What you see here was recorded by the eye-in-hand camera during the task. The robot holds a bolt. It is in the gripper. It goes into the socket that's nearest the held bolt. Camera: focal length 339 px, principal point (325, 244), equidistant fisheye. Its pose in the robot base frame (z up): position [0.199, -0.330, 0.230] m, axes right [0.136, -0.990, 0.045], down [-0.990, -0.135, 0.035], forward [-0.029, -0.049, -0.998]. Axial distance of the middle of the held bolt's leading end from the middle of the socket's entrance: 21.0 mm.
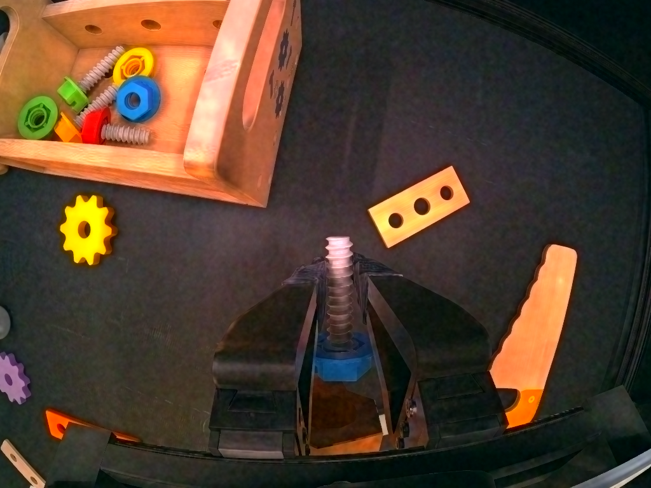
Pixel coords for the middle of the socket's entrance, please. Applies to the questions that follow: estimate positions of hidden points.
(320, 408)
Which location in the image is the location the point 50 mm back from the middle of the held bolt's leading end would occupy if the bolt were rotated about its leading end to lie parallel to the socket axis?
(356, 261)
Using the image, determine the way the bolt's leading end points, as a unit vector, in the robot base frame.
[-0.99, -0.16, -0.05]
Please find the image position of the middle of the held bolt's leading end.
(340, 369)
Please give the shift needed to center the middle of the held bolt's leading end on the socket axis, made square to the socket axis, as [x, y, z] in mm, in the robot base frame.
[0.0, 6.3, 1.1]
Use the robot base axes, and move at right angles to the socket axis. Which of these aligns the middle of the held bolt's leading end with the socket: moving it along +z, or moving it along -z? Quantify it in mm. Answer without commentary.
+z, 1.1 mm
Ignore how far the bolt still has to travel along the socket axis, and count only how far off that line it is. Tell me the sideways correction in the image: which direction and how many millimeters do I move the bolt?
Left, 6.1 mm
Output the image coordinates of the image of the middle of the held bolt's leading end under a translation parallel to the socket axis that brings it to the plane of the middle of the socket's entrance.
(333, 408)
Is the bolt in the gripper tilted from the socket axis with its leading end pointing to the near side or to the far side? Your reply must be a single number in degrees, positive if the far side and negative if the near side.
4
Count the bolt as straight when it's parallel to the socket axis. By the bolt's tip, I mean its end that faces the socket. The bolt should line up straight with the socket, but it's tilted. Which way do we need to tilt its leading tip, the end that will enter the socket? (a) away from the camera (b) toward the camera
b
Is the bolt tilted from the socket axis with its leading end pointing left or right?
right
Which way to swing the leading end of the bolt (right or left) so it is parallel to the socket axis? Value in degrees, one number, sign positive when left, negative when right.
9
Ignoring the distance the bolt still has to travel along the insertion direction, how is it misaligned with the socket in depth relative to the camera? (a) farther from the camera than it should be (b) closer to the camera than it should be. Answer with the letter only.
a
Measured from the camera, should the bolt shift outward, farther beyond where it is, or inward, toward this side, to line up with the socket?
Inward
